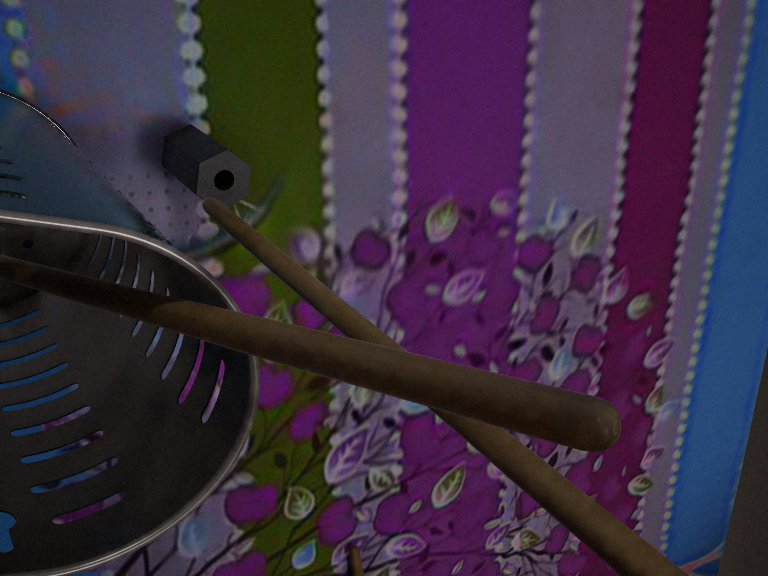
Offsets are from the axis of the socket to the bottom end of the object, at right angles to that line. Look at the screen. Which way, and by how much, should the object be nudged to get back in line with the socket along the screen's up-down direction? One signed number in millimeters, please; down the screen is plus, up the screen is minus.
-1.2 mm
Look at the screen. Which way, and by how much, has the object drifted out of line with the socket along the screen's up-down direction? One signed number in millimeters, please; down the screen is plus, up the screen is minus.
+1.2 mm
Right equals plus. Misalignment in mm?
-10.9 mm
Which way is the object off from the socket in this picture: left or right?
left
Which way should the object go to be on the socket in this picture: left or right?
right
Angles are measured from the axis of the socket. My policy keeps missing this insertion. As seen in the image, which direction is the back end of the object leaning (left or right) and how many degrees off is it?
Right, 6 degrees
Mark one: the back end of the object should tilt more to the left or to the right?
left
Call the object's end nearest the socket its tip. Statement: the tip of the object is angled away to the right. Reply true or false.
false
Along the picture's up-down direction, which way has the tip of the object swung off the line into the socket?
Upward
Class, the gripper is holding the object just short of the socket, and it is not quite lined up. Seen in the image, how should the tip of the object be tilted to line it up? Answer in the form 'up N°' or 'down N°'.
down 6°
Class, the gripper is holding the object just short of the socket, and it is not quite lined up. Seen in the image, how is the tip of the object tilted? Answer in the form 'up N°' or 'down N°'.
up 6°
